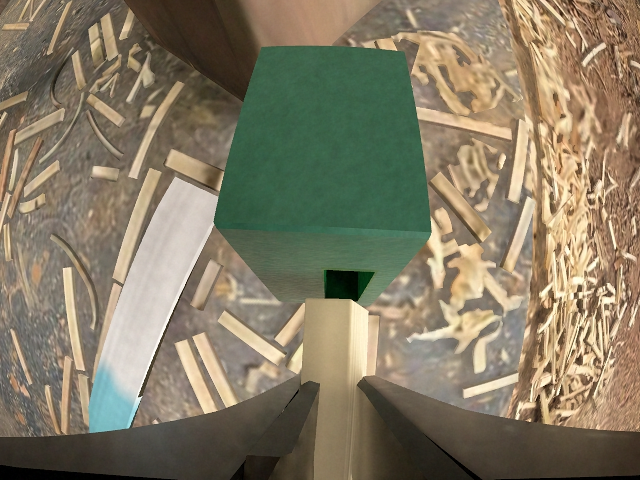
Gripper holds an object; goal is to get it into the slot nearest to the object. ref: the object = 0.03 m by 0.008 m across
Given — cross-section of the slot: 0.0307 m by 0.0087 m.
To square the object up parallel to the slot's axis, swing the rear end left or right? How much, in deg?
Left, 1 deg
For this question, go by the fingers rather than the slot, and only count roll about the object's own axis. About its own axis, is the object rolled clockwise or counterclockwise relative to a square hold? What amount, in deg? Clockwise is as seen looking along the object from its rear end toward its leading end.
Counterclockwise, 13 deg
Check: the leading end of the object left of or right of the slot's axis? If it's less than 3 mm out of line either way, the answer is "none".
none
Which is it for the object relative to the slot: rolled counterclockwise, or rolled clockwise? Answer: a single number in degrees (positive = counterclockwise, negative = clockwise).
13
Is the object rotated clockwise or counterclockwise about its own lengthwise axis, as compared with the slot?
Counterclockwise
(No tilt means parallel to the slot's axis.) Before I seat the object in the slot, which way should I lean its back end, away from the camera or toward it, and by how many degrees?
Toward the camera, by 4 degrees.
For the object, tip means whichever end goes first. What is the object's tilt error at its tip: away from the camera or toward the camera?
The tip is off by 4° toward the camera.
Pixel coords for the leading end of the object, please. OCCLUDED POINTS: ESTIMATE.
(343, 305)
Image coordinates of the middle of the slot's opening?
(344, 289)
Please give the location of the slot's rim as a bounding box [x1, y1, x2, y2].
[323, 269, 375, 301]
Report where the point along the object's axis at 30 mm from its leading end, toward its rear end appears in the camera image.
(336, 441)
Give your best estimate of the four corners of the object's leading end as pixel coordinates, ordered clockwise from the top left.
(304, 297), (351, 298), (368, 310), (338, 310)
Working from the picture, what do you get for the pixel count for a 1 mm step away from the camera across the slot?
0.9
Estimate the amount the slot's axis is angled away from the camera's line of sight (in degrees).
78 deg
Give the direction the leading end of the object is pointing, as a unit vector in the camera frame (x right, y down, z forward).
[0.05, -0.96, 0.28]
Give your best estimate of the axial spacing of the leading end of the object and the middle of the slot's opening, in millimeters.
3.6 mm
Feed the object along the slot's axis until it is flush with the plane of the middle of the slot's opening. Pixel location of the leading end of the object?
(344, 289)
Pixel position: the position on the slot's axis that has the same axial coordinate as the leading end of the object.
(343, 305)
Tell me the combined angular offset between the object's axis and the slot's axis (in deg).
4 deg
